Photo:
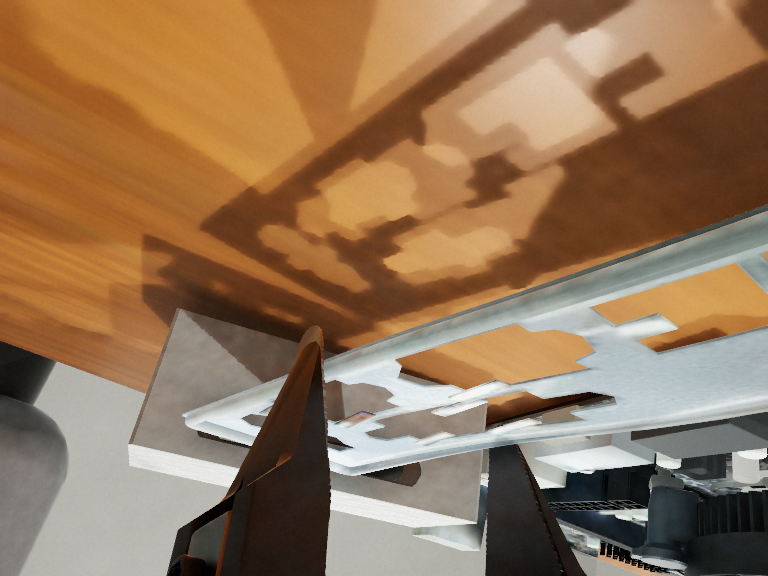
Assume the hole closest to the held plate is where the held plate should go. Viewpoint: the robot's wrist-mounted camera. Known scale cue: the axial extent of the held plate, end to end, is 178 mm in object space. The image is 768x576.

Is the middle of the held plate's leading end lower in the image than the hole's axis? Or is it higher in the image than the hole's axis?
lower
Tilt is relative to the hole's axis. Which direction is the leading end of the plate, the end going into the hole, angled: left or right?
left
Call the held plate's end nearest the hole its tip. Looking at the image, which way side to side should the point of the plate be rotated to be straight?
Right
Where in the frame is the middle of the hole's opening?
(315, 452)
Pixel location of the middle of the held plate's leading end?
(272, 449)
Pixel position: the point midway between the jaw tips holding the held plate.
(415, 386)
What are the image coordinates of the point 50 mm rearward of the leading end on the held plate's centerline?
(399, 418)
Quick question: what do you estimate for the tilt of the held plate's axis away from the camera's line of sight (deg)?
29.6°
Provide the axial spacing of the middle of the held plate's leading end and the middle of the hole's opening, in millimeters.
8.5 mm
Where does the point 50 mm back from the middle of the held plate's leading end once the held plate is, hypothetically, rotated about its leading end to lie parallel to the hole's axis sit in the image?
(327, 410)
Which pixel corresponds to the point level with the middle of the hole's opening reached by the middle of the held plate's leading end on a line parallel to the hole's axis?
(266, 453)
